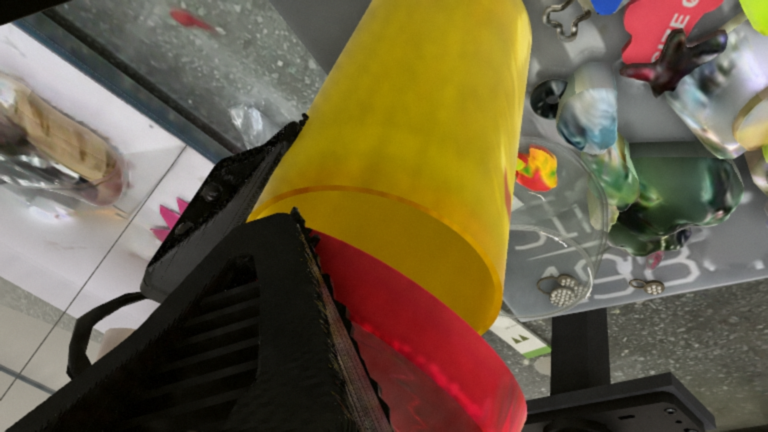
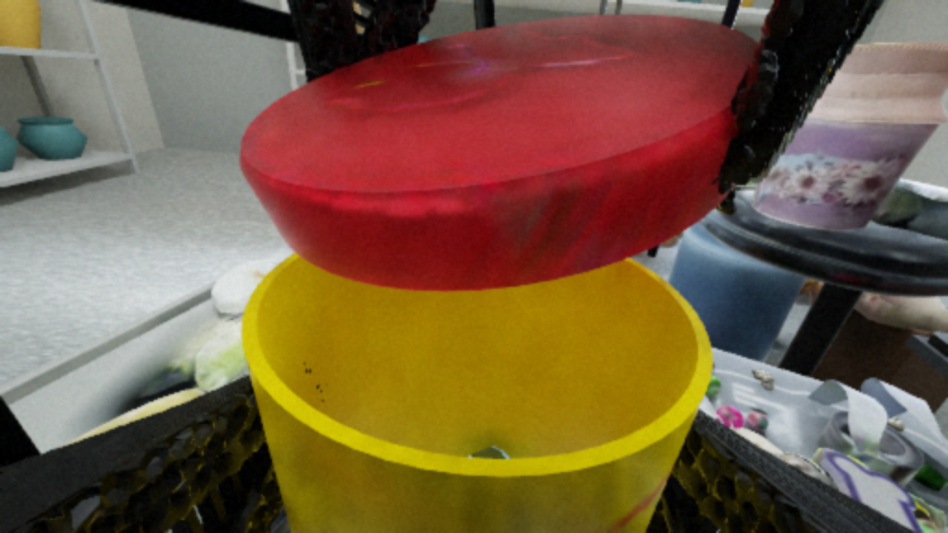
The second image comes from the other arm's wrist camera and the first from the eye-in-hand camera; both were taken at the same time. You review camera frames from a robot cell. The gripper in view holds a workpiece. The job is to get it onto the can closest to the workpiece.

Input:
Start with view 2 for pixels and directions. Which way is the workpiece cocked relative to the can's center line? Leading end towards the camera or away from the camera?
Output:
Away
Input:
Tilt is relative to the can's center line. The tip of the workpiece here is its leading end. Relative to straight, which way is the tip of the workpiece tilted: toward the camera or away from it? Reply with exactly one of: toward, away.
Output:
away
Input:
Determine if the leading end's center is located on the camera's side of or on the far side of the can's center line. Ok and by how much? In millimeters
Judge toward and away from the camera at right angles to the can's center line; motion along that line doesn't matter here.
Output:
14.3 mm to the far side
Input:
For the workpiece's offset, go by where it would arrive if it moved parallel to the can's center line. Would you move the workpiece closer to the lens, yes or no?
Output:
Yes
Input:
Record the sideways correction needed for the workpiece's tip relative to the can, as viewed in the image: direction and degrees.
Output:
Left, 12.2°
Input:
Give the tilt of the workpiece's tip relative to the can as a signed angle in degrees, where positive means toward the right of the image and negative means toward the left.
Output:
+12.2°
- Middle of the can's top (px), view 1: [367, 283]
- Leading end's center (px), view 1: [367, 337]
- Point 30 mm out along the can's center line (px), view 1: [341, 369]
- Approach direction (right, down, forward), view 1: [0.22, -0.71, 0.67]
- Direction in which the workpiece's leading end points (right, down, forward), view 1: [0.51, -0.71, 0.49]
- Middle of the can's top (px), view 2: [479, 282]
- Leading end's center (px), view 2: [490, 139]
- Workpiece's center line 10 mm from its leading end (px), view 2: [484, 87]
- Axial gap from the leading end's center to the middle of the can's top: 25.9 mm
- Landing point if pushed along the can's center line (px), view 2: [481, 253]
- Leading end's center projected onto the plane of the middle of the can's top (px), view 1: [388, 261]
